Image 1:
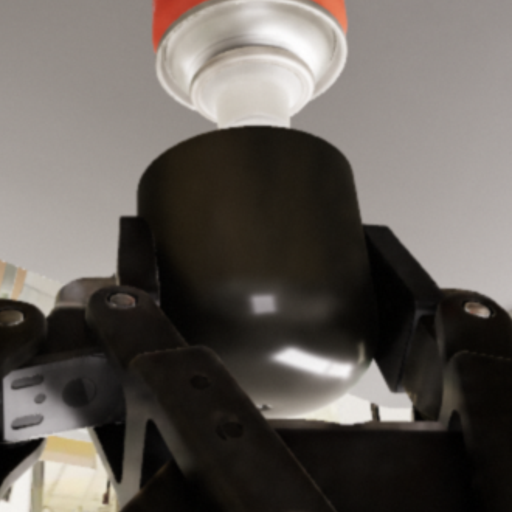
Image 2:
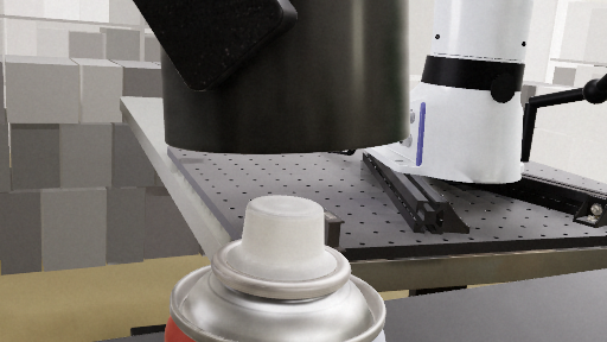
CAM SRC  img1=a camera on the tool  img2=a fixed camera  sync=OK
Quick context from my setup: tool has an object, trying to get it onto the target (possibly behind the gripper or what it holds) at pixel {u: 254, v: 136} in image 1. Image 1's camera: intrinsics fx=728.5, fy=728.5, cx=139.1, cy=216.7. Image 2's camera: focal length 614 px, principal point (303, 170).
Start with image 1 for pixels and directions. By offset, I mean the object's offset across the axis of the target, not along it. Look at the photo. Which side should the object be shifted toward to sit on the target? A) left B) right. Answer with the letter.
B
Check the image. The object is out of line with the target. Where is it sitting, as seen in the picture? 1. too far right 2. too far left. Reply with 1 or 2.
2
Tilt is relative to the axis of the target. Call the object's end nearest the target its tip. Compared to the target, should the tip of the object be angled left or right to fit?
Right.
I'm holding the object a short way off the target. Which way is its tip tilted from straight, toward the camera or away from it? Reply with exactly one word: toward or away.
away
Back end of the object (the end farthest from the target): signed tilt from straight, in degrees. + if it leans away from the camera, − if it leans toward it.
-6.1°
